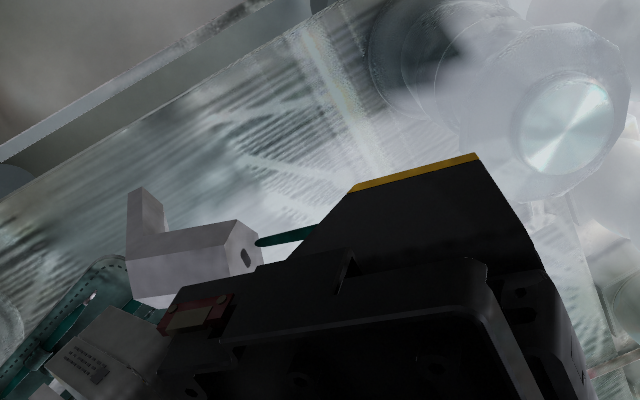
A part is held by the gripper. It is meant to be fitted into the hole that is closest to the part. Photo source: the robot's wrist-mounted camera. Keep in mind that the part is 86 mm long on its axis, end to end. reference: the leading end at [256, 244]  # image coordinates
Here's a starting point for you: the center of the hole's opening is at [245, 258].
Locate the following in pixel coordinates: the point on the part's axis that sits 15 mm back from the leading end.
[289, 236]
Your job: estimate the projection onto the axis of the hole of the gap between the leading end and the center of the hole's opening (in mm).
1.0
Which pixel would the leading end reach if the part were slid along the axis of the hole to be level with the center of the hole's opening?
[253, 244]
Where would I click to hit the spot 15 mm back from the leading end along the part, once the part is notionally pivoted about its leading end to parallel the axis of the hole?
[292, 238]
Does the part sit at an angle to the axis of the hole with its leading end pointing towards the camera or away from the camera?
Away
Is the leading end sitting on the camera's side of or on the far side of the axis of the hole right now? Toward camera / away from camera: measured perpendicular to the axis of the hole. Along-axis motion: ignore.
Far side
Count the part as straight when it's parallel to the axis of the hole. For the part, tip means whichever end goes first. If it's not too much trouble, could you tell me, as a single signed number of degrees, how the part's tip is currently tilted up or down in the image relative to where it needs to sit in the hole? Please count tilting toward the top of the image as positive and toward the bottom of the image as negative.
-2°
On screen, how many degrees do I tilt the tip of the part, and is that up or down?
2°, up
